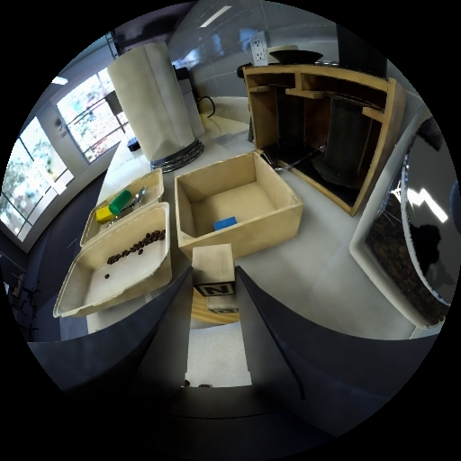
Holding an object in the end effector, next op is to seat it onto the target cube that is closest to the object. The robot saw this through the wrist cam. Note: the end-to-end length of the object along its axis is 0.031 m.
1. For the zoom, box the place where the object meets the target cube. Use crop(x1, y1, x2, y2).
crop(180, 240, 280, 340)
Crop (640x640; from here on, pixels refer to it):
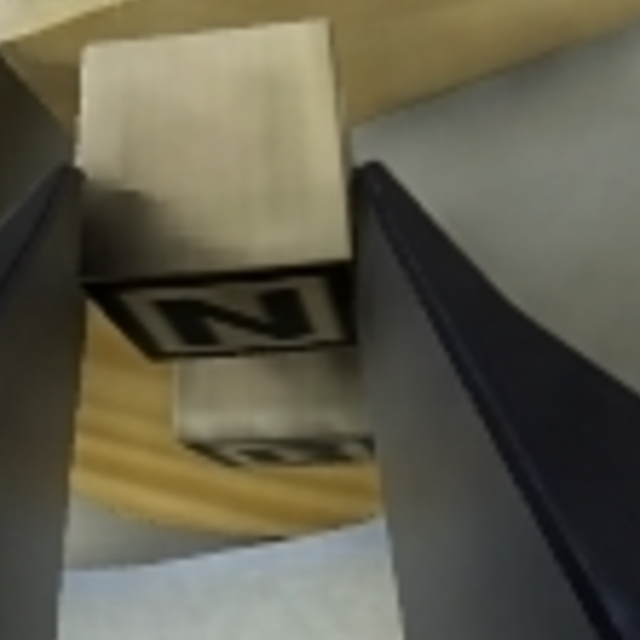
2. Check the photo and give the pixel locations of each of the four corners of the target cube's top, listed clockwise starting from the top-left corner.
(173, 252), (368, 235), (379, 434), (169, 443)
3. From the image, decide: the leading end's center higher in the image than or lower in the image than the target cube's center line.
higher
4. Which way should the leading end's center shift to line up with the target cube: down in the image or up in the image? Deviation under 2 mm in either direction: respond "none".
down
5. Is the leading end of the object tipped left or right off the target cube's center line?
left
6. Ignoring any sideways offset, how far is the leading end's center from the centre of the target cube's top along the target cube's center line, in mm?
Unclear at this size: about 7 to 22 mm. A closer look would settle it.
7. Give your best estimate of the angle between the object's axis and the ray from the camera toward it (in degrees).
24°
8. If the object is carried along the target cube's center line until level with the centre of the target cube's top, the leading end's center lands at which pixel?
(276, 279)
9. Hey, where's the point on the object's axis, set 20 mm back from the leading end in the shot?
(226, 186)
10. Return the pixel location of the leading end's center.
(253, 250)
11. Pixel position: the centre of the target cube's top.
(270, 340)
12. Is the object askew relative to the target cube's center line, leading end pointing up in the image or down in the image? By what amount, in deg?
down, 4°
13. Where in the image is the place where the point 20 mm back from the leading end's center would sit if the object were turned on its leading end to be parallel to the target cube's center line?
(210, 196)
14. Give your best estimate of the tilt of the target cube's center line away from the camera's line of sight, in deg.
19°
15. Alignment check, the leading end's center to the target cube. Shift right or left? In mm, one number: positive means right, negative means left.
-0.7
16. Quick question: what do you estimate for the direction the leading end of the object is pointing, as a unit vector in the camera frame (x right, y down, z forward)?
[0.09, 0.63, 0.77]
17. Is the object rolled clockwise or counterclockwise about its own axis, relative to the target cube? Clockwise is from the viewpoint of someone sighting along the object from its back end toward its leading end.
counterclockwise
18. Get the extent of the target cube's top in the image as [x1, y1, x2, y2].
[169, 235, 379, 443]
